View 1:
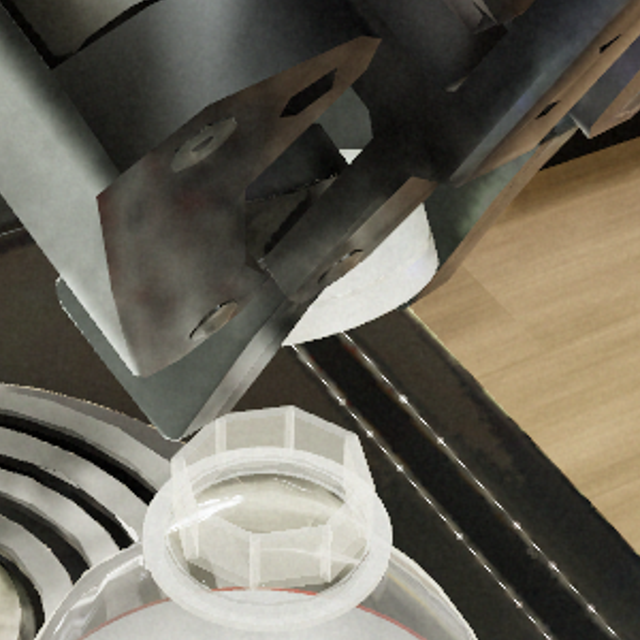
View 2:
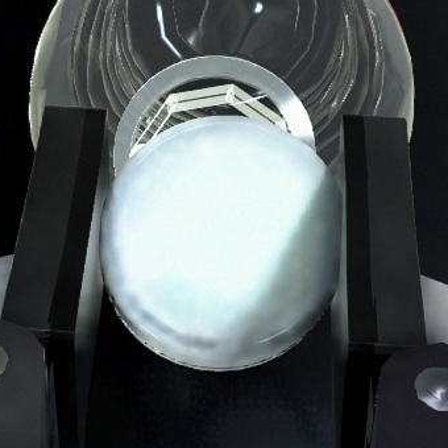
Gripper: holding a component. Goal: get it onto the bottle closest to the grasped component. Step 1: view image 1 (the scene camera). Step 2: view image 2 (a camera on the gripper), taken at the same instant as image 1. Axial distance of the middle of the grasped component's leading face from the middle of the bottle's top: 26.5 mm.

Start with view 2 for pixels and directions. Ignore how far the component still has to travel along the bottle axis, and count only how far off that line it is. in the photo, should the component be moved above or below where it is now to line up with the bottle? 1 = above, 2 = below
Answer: 1
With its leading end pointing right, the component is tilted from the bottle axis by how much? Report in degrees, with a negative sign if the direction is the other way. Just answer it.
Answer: -2
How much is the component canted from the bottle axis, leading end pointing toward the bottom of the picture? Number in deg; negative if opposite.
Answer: 26
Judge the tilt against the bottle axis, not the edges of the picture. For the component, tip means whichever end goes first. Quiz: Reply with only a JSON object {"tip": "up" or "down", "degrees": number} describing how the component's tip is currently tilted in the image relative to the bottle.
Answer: {"tip": "down", "degrees": 26}
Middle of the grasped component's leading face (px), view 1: (312, 294)
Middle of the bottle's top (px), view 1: (273, 471)
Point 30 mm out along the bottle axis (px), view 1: (279, 266)
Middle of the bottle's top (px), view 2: (213, 175)
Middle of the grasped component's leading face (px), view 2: (221, 250)
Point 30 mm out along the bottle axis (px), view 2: (201, 234)
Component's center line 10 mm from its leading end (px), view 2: (221, 234)
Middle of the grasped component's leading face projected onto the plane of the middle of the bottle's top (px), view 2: (229, 196)
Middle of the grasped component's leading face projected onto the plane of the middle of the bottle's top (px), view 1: (305, 474)
